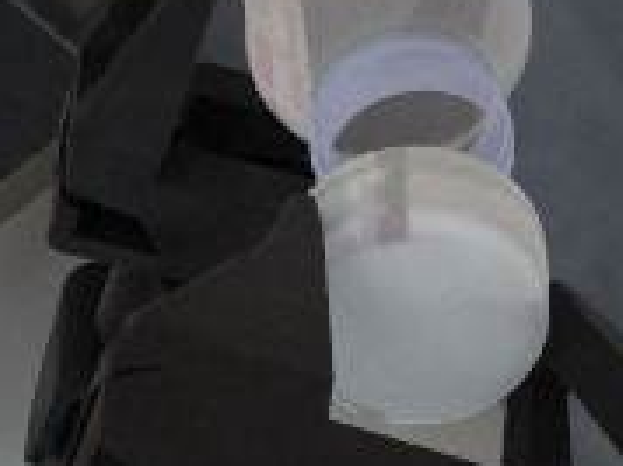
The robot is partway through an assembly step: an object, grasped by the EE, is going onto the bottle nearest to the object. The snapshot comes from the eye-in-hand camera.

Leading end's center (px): [415, 254]
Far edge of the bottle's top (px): [431, 239]
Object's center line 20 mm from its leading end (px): [417, 331]
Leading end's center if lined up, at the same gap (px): [435, 253]
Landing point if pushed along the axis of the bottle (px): [398, 168]
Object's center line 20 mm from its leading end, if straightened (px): [432, 344]

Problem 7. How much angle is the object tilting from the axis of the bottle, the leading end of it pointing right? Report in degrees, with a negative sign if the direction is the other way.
5

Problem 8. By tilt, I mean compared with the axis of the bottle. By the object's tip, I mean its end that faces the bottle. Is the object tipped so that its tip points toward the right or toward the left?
Its tip points toward the right.

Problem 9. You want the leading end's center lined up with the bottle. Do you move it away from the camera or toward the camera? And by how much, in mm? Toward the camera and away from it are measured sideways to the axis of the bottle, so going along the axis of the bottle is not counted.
Away, 0.7 mm

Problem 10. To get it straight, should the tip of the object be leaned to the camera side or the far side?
Lean it 9° to the camera side.
